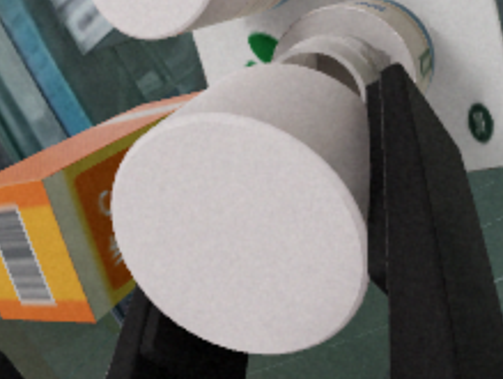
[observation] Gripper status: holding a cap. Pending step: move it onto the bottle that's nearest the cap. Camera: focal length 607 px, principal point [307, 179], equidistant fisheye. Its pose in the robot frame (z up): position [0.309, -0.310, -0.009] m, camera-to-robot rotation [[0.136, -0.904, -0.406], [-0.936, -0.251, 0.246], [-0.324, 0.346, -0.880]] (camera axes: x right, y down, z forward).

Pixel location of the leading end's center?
[285, 172]
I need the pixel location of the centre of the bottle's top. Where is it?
[312, 102]
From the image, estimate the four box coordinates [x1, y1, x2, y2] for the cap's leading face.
[183, 62, 398, 267]
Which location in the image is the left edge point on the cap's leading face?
[184, 162]
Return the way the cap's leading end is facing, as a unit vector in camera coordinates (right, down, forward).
[0.27, -0.42, 0.87]
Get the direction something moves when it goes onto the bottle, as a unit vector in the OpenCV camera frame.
[0.32, -0.35, 0.88]
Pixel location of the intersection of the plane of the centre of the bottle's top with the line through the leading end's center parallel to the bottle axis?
[338, 122]
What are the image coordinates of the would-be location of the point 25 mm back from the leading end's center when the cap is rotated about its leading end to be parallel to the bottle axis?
[223, 231]
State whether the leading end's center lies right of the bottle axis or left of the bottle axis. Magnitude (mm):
Right, 6 mm
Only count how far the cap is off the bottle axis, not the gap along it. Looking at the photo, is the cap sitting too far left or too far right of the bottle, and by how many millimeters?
Too far right, 6 mm
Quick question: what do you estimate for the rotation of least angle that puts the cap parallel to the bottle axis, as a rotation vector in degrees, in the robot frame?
[-4, 4, 0]
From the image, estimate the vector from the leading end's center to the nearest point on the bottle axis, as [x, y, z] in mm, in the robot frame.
[3.3, 6.7, 0.0]
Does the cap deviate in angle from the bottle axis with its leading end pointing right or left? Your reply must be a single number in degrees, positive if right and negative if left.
-3
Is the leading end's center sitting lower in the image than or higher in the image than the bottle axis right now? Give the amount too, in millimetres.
Lower, 4 mm
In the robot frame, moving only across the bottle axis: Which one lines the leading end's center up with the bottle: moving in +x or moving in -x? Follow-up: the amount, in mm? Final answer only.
+x, 3 mm
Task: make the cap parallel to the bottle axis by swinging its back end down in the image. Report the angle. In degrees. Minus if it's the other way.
-4
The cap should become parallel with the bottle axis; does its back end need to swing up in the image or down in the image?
Up
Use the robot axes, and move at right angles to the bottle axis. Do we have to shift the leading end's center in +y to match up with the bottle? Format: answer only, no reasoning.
Yes
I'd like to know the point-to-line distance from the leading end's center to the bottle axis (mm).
8 mm
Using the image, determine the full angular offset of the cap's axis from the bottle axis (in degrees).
5 deg
